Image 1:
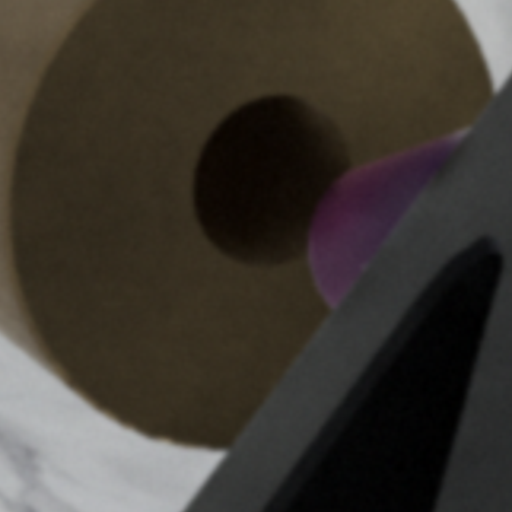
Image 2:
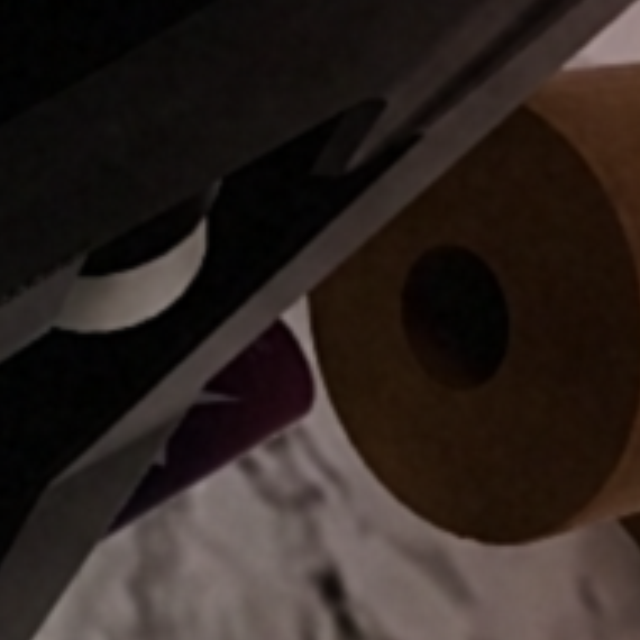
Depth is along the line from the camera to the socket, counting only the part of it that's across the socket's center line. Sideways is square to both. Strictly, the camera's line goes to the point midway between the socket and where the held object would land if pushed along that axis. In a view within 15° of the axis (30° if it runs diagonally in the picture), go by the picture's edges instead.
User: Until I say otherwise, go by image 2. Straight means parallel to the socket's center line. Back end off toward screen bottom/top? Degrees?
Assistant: Toward screen bottom, 18°
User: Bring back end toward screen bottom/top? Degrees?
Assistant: Toward screen top, 18°
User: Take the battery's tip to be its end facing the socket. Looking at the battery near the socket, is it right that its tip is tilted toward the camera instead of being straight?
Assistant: Yes
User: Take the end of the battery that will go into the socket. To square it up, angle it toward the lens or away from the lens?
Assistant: Away from the lens
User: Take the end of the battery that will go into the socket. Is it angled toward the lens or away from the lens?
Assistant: Toward the lens
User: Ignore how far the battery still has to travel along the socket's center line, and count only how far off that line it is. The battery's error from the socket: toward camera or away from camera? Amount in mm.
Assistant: Toward camera, 2.1 mm.
